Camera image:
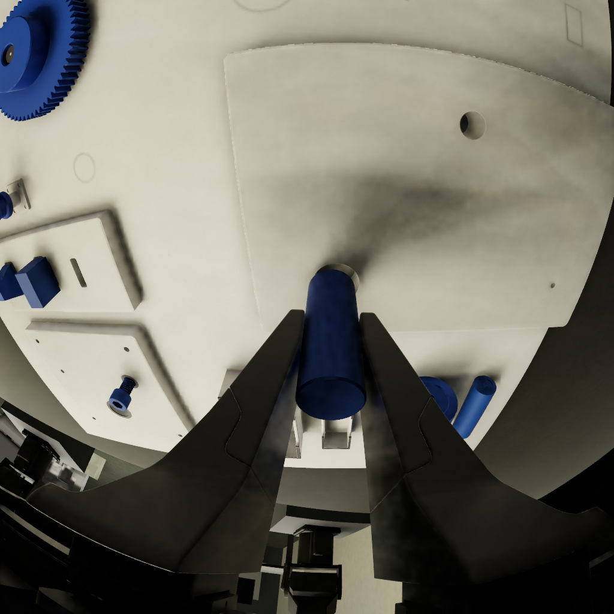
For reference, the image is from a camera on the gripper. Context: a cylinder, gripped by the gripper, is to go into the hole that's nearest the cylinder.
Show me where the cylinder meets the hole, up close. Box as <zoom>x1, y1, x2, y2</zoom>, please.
<zoom>240, 250, 450, 460</zoom>
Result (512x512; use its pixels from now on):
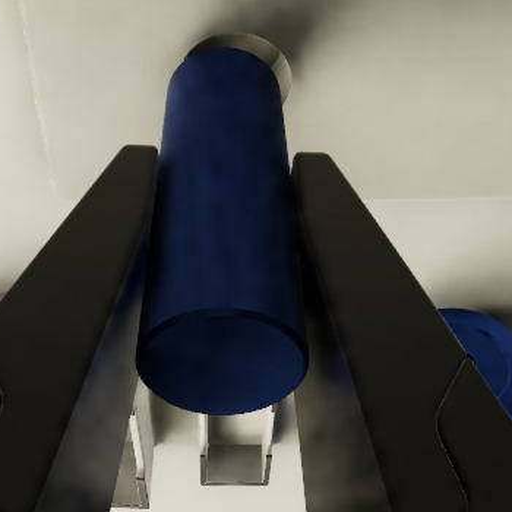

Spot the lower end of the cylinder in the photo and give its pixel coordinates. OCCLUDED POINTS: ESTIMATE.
(223, 95)

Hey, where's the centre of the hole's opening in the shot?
(234, 82)

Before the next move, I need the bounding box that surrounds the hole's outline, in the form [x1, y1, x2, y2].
[178, 33, 290, 128]

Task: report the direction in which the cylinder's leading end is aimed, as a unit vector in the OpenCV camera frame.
[0.07, -0.57, 0.82]

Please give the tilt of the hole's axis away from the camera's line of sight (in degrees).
32°

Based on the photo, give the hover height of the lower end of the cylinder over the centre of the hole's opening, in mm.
4 mm

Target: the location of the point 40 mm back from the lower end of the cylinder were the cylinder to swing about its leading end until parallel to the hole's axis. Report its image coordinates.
(223, 308)

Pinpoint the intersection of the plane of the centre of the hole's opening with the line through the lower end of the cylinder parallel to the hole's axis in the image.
(223, 80)

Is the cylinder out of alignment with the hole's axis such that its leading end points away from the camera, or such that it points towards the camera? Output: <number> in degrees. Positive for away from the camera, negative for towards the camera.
2

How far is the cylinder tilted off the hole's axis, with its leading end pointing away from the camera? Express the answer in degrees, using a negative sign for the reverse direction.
2

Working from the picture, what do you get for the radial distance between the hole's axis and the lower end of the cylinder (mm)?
2 mm
